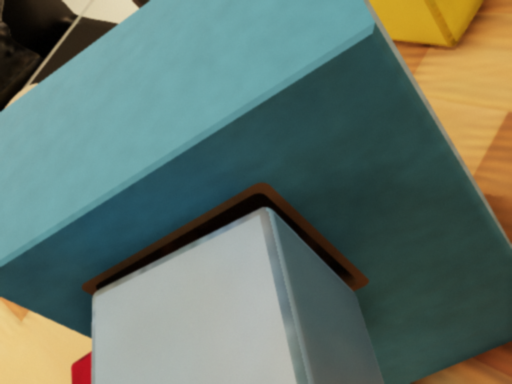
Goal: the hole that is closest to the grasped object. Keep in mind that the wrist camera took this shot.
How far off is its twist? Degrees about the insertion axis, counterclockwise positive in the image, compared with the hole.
-3
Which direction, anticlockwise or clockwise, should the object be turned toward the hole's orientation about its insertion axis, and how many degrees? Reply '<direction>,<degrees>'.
anticlockwise,3
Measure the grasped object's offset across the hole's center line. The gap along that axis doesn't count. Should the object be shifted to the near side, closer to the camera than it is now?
No
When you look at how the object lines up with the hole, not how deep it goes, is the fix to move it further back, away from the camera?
Yes
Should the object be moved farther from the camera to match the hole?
Yes
